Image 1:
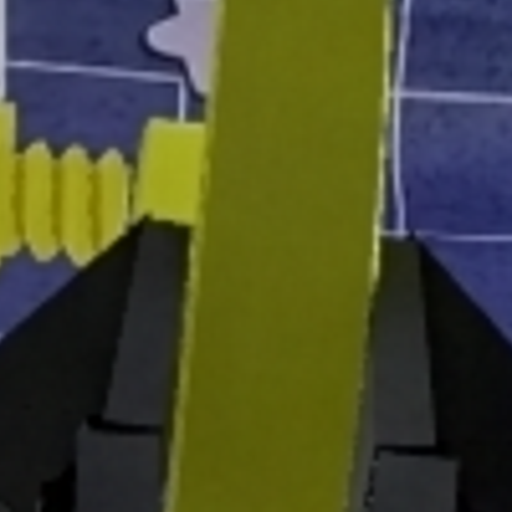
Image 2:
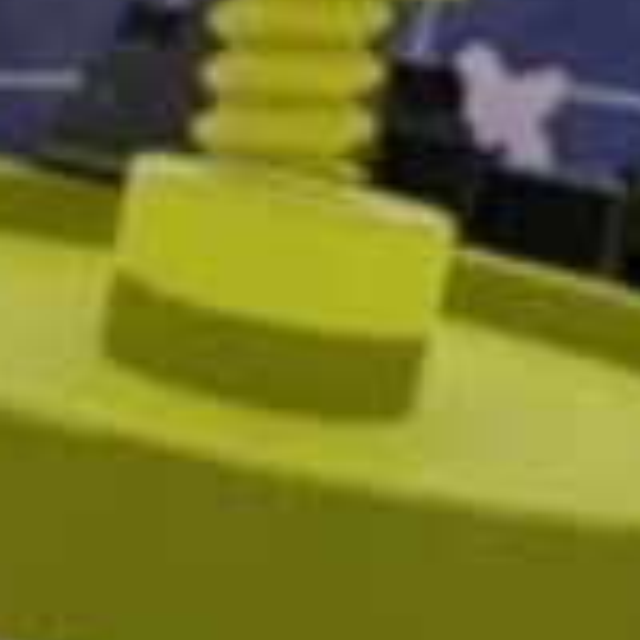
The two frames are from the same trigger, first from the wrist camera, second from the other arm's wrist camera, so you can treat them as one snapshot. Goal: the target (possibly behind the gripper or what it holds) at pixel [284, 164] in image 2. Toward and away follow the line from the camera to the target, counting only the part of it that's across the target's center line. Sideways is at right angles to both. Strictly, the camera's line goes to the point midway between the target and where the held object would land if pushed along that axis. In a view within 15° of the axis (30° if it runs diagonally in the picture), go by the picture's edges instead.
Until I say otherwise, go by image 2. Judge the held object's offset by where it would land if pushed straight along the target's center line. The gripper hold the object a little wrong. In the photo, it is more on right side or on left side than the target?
Right side

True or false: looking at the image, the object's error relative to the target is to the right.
True

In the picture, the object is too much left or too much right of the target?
Too much right
